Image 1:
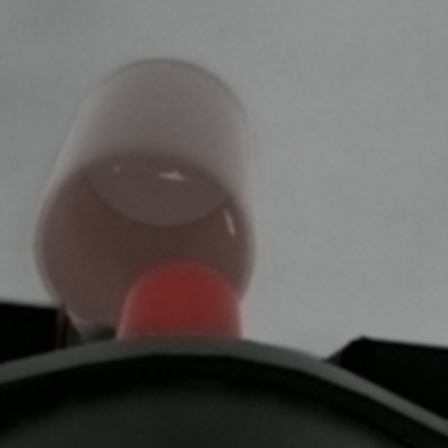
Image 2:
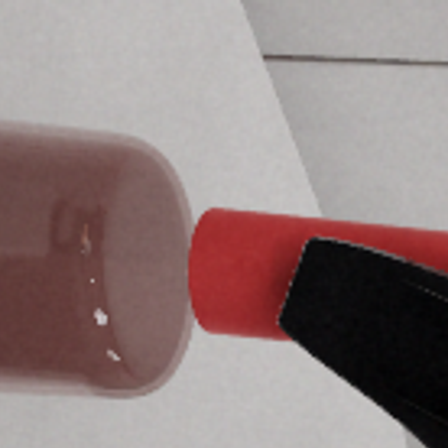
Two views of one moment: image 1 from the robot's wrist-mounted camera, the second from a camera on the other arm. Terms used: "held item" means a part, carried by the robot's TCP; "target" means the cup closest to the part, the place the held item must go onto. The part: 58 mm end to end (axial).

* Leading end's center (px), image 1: (182, 313)
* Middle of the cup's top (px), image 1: (142, 265)
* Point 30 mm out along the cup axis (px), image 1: (131, 328)
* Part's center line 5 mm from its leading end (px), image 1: (181, 324)
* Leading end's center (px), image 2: (210, 271)
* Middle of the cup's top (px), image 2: (156, 271)
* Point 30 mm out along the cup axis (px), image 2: (281, 281)
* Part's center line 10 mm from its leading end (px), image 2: (254, 275)
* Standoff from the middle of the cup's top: 18 mm
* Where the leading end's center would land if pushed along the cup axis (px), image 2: (135, 264)
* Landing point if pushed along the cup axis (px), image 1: (184, 278)
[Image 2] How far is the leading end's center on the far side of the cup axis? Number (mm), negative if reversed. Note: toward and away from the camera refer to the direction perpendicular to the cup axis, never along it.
-11
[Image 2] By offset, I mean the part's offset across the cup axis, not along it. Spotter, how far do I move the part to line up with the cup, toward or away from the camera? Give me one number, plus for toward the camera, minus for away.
-11 mm
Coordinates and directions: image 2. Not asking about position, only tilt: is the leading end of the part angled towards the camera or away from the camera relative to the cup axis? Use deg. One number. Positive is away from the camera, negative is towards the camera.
-0.1
